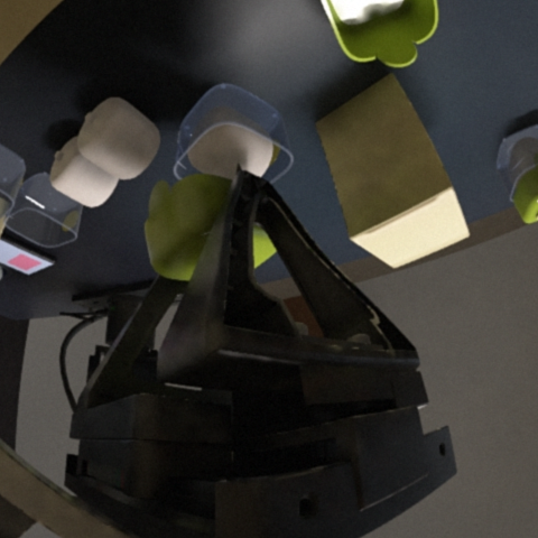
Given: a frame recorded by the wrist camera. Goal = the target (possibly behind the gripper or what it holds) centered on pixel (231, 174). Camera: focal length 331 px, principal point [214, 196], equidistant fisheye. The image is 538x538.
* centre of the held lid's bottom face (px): [204, 196]
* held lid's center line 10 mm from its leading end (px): [209, 216]
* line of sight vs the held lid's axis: 53°
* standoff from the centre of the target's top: 14.4 mm
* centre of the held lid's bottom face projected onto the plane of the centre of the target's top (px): [205, 170]

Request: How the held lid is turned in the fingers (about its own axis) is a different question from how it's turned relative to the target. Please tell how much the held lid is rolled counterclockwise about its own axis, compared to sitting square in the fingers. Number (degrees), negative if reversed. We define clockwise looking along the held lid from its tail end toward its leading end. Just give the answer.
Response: -1

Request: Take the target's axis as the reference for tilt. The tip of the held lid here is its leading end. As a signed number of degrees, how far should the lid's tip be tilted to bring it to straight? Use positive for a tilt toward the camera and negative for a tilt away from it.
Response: +3°

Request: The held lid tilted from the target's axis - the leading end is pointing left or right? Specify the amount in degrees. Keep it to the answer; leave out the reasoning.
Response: left, 12°

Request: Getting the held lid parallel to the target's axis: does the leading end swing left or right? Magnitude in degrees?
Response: right, 12°

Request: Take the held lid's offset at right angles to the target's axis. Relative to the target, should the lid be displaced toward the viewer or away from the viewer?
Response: Away from the viewer

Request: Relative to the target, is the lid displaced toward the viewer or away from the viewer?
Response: Toward the viewer
